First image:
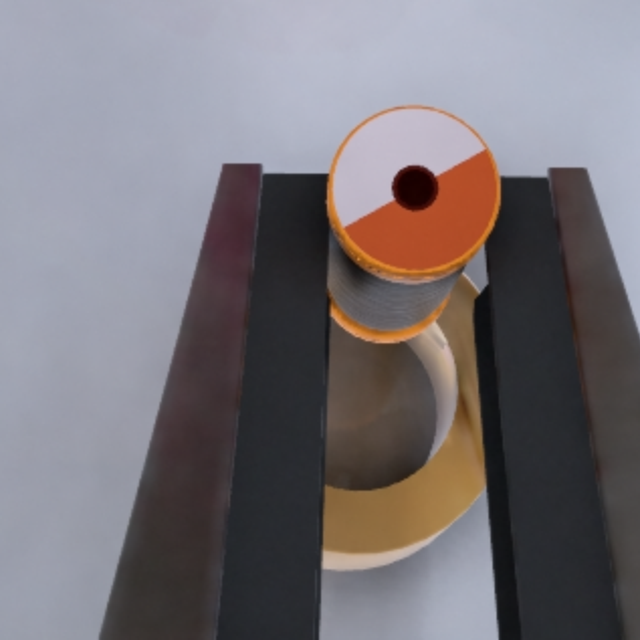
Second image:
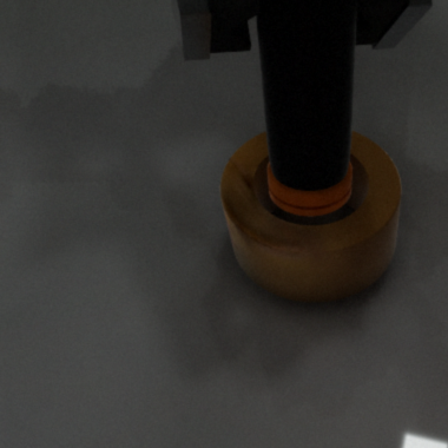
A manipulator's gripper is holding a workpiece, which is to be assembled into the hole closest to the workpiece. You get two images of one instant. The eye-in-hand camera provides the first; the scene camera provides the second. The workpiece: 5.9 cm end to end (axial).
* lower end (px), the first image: (385, 277)
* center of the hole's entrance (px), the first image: (356, 383)
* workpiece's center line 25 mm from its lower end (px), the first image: (396, 245)
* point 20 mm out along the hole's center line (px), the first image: (371, 353)
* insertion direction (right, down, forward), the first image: [-0.16, 0.37, 0.92]
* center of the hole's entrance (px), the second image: (311, 181)
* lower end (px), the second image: (310, 190)
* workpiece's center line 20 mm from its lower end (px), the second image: (308, 109)
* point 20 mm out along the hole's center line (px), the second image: (307, 115)
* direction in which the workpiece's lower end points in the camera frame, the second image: [-0.06, 0.71, 0.70]
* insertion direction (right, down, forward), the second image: [-0.04, 0.63, 0.77]
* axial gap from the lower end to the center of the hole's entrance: 10.2 mm
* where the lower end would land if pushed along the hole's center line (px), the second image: (312, 220)
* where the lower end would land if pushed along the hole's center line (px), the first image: (377, 295)

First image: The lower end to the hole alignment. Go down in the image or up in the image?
down

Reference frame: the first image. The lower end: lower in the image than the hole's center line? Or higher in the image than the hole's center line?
higher

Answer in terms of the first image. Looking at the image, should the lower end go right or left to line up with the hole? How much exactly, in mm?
left, 2.6 mm

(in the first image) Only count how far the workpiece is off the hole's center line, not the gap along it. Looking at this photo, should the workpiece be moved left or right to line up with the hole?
It should be moved left.

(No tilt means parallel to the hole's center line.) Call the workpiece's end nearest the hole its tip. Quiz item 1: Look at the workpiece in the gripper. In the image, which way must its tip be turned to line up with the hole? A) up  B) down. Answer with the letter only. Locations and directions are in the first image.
B

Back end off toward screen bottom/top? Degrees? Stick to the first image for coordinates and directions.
Toward screen bottom, 6°
